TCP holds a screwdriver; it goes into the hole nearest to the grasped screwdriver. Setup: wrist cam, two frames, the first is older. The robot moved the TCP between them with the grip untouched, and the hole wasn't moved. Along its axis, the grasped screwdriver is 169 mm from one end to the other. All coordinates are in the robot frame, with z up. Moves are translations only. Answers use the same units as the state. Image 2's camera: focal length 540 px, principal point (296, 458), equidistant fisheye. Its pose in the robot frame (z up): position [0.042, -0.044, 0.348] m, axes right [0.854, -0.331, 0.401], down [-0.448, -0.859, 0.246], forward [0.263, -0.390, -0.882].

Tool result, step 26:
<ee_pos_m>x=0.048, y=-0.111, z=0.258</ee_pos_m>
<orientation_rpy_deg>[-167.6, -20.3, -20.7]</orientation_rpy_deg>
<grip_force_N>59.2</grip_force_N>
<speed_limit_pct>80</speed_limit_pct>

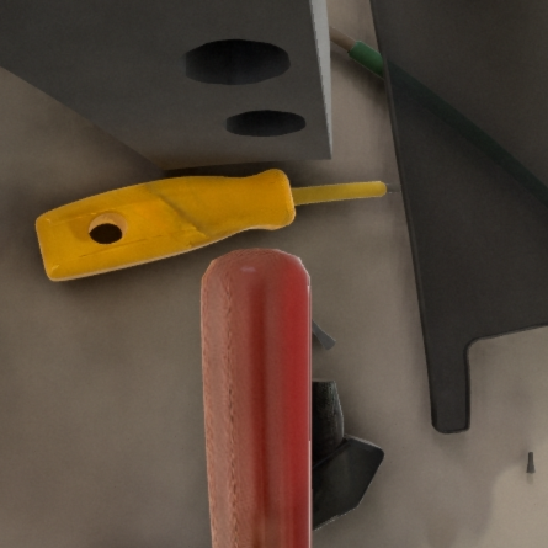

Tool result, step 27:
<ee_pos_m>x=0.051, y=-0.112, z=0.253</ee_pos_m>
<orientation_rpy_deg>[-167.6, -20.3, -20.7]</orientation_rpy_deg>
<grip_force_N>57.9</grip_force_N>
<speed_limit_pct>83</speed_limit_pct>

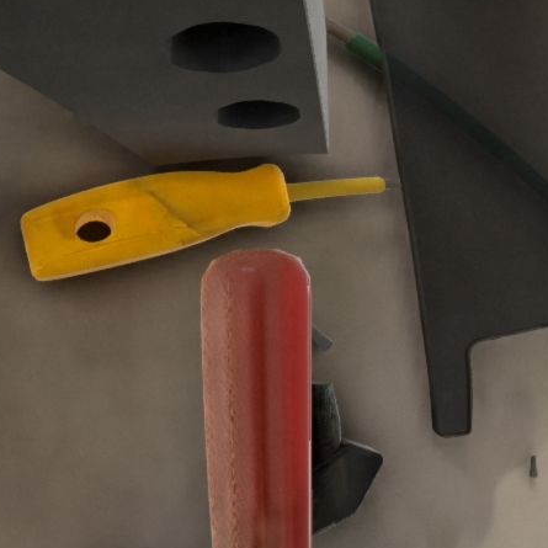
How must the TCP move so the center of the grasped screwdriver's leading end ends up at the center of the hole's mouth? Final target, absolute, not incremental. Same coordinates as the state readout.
x=0.057, y=-0.078, z=0.255
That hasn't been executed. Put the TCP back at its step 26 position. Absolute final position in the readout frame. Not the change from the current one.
x=0.048, y=-0.111, z=0.258
